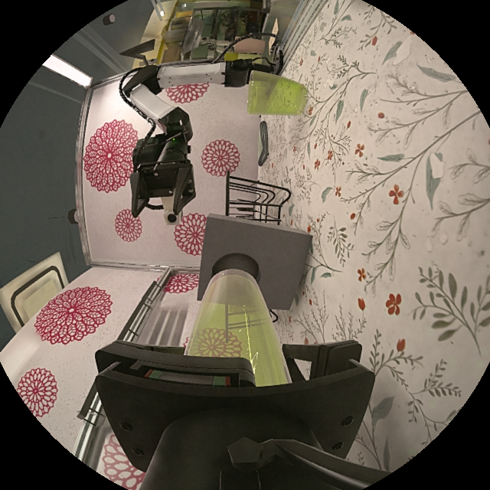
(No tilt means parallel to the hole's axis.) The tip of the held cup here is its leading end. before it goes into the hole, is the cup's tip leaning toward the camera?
yes
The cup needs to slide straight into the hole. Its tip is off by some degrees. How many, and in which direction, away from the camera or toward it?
7 degrees, toward the camera.
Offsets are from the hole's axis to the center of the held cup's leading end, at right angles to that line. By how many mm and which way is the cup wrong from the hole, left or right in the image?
5 mm left
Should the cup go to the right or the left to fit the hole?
It should go to the right.
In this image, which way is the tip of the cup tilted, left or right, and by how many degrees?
Right, 2 degrees
